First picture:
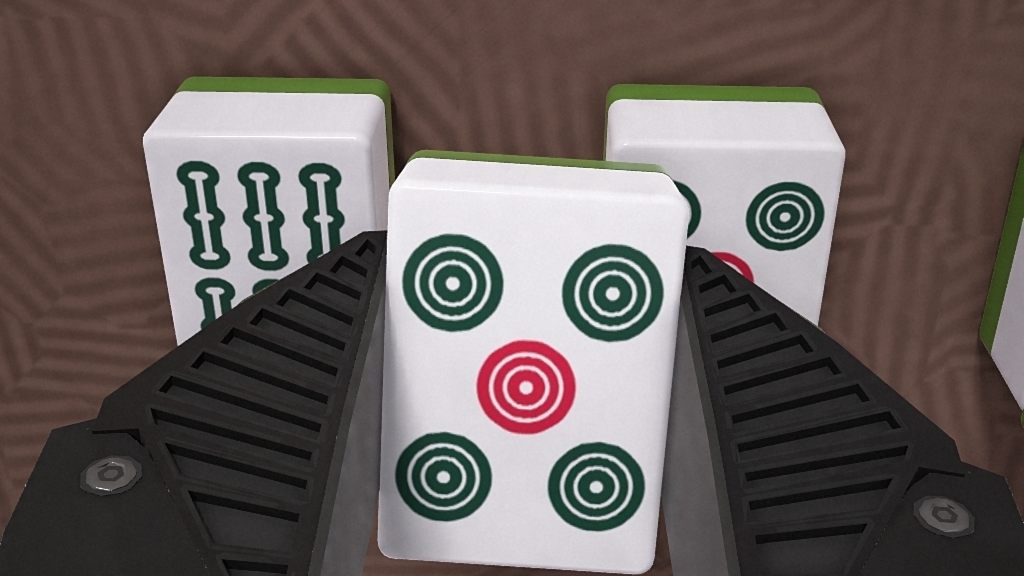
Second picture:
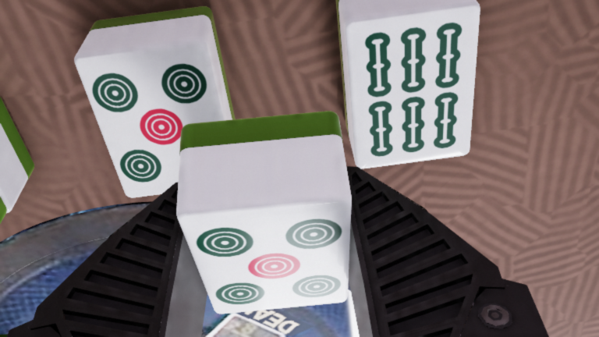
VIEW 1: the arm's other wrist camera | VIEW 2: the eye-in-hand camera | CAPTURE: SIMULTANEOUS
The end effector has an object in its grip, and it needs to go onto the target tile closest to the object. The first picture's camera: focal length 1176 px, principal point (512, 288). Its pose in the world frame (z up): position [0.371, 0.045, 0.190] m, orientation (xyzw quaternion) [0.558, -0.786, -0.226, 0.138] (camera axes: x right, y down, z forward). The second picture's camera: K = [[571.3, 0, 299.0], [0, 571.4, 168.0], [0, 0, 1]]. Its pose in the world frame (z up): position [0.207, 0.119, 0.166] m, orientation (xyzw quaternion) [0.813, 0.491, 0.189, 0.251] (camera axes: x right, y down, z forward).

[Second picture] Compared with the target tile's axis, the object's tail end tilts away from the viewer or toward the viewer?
away

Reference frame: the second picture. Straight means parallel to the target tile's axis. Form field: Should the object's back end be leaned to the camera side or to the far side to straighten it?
The back end should be leaned 15° to the camera side.

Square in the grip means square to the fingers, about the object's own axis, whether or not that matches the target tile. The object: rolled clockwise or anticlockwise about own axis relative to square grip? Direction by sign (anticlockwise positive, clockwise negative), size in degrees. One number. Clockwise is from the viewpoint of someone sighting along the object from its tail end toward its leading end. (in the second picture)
-1

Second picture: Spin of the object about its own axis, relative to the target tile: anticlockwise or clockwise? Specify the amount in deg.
3° clockwise

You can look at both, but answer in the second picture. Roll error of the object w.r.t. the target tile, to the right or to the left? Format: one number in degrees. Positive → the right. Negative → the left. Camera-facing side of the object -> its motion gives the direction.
3

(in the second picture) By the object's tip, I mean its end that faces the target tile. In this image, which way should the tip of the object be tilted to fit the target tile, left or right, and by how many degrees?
Right, 4 degrees

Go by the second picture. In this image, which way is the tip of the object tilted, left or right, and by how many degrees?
Left, 4 degrees
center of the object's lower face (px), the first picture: (528, 328)
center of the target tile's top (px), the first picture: (715, 284)
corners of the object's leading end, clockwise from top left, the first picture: (410, 147), (670, 163), (638, 496), (397, 480)
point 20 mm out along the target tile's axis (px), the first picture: (731, 353)
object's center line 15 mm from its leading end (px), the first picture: (527, 361)
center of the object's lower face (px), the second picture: (268, 180)
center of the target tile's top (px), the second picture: (161, 127)
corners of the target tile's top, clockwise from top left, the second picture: (69, 56), (205, 38), (238, 186), (125, 201)
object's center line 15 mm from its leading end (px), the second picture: (271, 229)
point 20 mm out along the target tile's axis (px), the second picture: (151, 168)
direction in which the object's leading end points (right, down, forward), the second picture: [-0.08, -0.79, 0.61]
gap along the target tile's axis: 0.0235 m
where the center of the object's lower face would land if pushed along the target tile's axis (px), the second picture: (267, 130)
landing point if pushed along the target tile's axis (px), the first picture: (532, 249)
